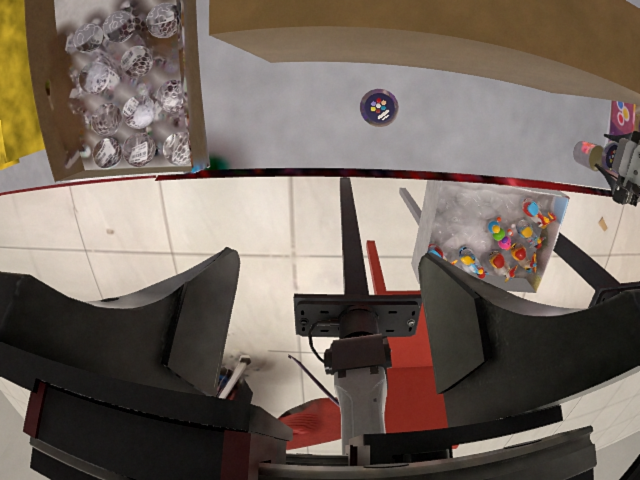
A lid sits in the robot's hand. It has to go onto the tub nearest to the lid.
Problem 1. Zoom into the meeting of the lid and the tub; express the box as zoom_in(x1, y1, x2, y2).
zoom_in(540, 110, 640, 210)
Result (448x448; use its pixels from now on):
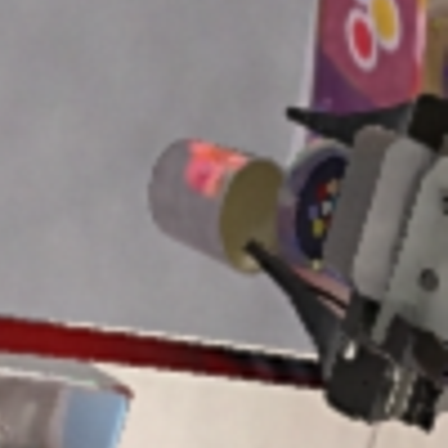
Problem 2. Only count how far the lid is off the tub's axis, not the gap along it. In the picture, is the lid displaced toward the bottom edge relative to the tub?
No
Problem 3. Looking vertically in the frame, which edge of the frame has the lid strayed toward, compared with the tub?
The top edge
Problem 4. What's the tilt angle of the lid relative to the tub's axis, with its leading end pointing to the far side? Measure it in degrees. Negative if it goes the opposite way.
-4.4
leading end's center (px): [317, 204]
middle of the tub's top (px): [258, 217]
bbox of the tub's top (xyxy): [232, 178, 283, 255]
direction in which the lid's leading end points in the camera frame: [-0.03, -0.50, 0.86]
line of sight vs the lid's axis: 52.8°
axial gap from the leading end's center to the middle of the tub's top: 29 mm
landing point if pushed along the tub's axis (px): [264, 185]
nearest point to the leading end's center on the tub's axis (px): [310, 237]
